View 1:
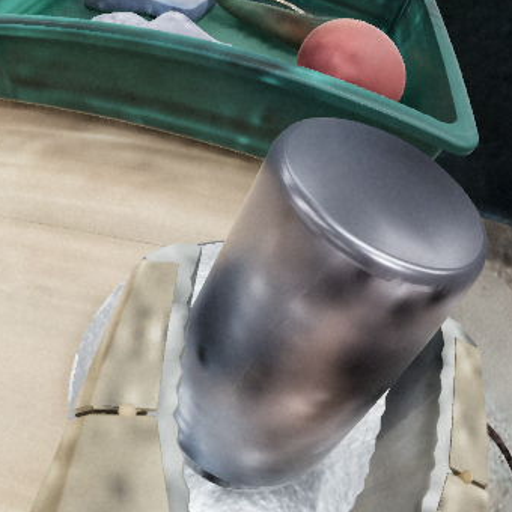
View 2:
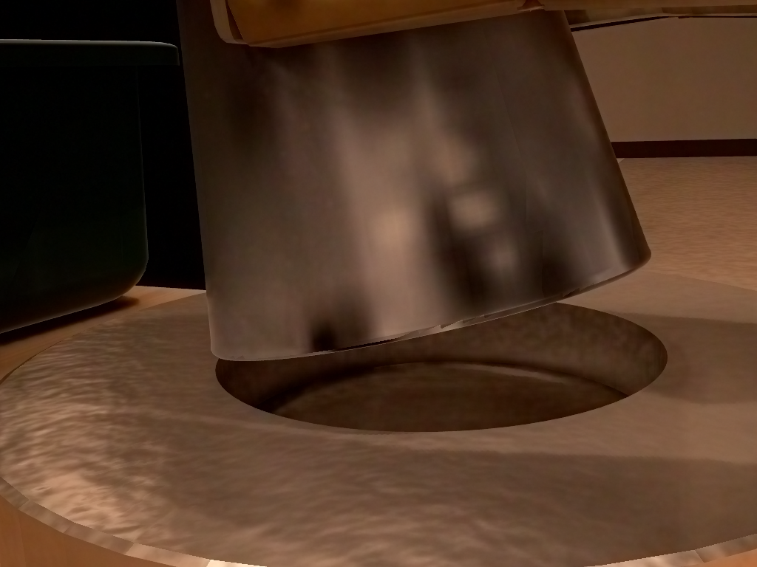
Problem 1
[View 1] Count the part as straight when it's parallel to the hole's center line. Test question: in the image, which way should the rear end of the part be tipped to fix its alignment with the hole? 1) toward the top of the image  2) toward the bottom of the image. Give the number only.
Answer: 2
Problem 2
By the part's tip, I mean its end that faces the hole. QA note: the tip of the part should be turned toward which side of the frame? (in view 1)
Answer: Right
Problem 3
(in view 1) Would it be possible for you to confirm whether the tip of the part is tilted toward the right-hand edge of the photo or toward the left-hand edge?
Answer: It is tilted toward the left-hand edge.
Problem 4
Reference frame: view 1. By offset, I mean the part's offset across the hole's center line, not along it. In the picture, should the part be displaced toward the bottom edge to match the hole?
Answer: Yes
